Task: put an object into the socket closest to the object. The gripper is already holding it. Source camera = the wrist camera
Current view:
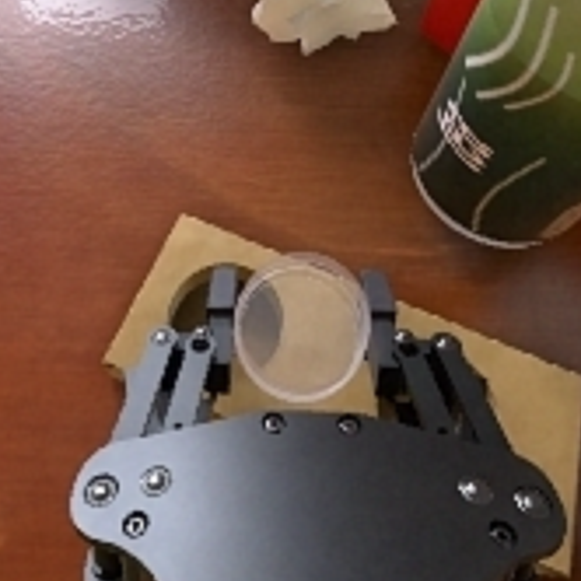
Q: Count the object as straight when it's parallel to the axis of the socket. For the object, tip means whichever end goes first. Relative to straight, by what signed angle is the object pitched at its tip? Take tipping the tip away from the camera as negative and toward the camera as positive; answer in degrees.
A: -4°

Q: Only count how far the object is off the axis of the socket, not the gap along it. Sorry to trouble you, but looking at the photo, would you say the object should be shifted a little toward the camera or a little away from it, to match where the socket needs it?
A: away

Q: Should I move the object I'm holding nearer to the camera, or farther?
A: I should move it farther.

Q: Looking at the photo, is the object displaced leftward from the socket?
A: No

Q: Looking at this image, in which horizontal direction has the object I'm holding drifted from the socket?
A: To the right.
